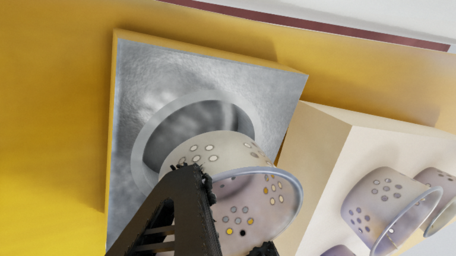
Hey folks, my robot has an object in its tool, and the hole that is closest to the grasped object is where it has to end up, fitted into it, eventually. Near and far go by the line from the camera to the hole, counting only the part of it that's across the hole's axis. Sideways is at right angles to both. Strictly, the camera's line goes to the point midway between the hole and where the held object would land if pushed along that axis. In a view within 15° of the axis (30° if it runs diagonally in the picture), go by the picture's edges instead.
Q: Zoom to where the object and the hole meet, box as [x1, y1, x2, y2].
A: [100, 36, 320, 256]
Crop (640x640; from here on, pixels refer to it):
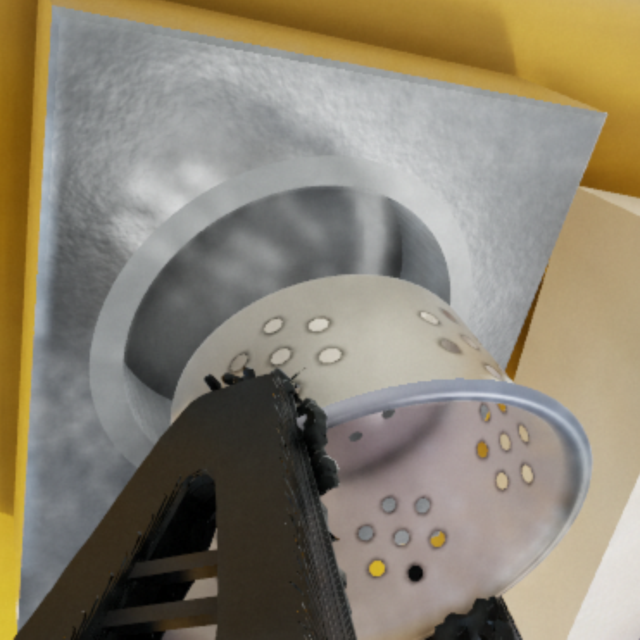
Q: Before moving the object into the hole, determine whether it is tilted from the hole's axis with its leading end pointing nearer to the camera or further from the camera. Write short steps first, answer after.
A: If it were straight, the object would be seen about 46° from end-on
It's seen about 49° from end-on
Its rear end leans 49 - 46 = 3° further from the camera, so its leading end points nearer to the camera
So: Nearer
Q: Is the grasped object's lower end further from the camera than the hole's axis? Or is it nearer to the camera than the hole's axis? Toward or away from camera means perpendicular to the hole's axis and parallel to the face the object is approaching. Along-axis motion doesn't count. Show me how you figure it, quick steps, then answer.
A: Leading end at (327, 389), hole at (304, 345)
Gap along the axis ≈ 5.2 mm
Pushed straight in, it lands at (317, 374)
Its miss has a component of 31.6 px further from the camera
Scale that way ≈ 3.65 px/mm
Offset = 31.6 / 3.65 = 8.7 mm
So: Further
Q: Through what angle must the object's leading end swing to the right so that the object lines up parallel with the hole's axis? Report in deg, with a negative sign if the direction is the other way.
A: -10
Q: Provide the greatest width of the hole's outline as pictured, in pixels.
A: 351 px
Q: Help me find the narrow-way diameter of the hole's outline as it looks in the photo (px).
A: 262 px
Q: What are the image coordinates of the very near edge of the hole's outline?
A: (222, 216)
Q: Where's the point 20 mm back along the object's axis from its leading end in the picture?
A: (354, 471)
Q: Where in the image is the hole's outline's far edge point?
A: (362, 438)
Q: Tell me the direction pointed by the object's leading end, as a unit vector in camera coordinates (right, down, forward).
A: [-0.30, -0.58, 0.76]
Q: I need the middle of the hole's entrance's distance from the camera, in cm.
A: 13.2 cm
